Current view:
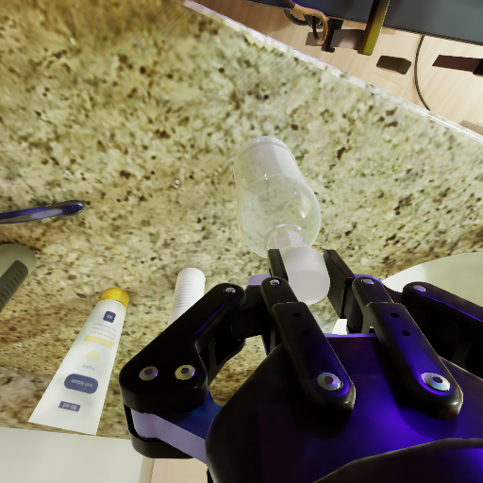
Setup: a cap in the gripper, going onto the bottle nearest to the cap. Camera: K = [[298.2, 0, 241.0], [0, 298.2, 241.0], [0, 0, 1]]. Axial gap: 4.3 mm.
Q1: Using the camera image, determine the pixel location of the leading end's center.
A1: (300, 265)
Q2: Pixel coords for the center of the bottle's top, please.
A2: (290, 260)
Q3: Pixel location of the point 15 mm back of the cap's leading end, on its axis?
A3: (304, 284)
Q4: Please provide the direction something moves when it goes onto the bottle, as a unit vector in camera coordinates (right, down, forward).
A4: [-0.05, -0.57, 0.82]
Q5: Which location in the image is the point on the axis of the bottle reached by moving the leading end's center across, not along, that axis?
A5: (292, 264)
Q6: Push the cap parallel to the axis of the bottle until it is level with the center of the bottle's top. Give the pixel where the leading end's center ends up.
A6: (298, 261)
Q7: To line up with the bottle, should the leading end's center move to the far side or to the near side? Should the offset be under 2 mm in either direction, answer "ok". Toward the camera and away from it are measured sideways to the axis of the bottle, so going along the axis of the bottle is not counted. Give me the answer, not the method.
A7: near side
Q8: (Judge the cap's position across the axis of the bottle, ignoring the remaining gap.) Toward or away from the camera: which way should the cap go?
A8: Toward the camera
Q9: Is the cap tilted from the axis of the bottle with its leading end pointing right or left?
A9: right
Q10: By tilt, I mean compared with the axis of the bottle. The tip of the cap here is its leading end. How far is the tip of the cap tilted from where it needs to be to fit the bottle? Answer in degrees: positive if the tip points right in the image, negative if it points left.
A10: +4.0°
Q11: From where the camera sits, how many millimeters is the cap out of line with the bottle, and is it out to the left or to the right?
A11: 4.2 mm, to the right
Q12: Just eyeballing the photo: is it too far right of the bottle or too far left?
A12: It's too far right.
